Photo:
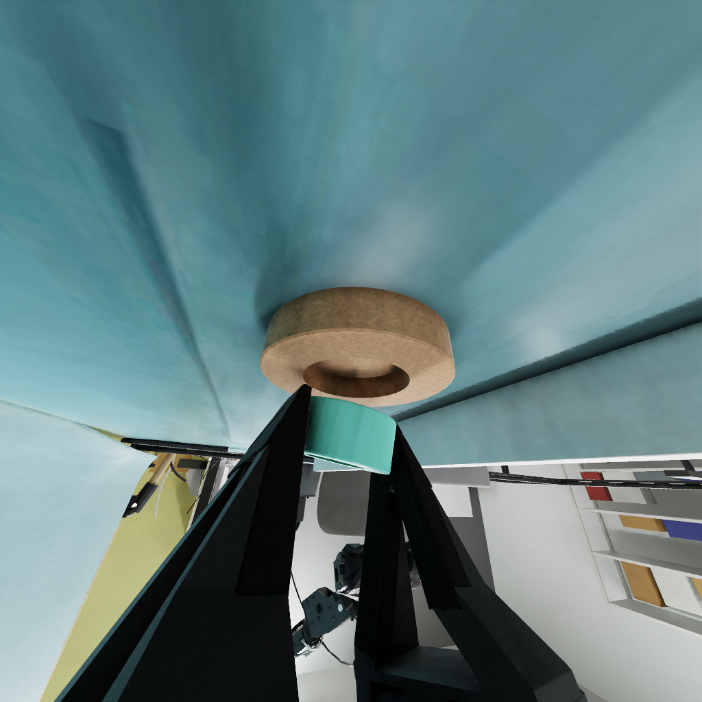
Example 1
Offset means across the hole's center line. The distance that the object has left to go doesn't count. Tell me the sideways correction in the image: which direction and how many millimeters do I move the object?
Right, 3.4 mm
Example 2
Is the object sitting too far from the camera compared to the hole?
Yes
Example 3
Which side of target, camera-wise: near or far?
Far.
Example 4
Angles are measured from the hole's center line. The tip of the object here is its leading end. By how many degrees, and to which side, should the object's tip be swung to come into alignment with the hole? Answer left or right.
10 degrees, left
